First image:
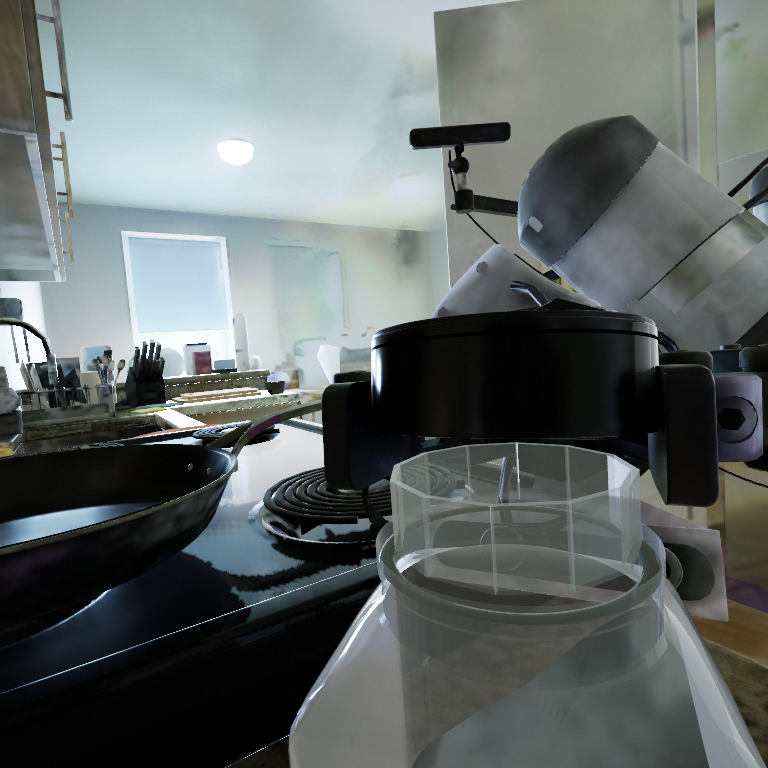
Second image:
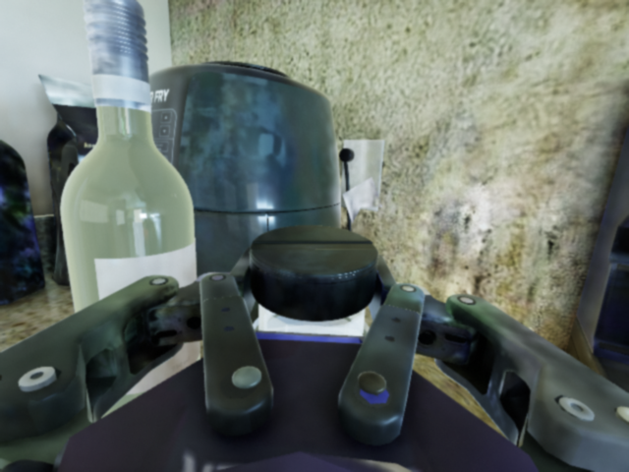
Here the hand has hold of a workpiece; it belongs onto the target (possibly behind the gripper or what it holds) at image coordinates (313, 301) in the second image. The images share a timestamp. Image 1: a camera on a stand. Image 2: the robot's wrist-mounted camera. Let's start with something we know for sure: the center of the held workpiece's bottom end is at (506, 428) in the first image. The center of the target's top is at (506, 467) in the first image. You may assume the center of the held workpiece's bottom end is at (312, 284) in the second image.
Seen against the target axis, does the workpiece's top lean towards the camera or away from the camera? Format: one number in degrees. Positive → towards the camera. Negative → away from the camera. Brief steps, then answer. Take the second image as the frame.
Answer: Lower end at (312, 284)
10 mm back along its center line: (313, 264)
If it were straight, that would be at (313, 263)
The difference has a component of 0.9 px towards the camera
At about 0.73 px/mm, that's 0.9 / 0.73 = 1.2 mm
Its top leans asin(1.2 / 10) = 7° that way, so its lower end points away from the camera
So: 7
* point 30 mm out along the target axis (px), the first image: (498, 321)
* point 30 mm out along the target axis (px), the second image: (316, 238)
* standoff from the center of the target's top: 8.2 mm
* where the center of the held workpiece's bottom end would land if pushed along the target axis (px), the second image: (312, 301)
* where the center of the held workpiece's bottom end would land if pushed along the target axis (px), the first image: (508, 467)
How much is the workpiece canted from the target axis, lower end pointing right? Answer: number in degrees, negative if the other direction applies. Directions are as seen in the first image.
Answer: -2
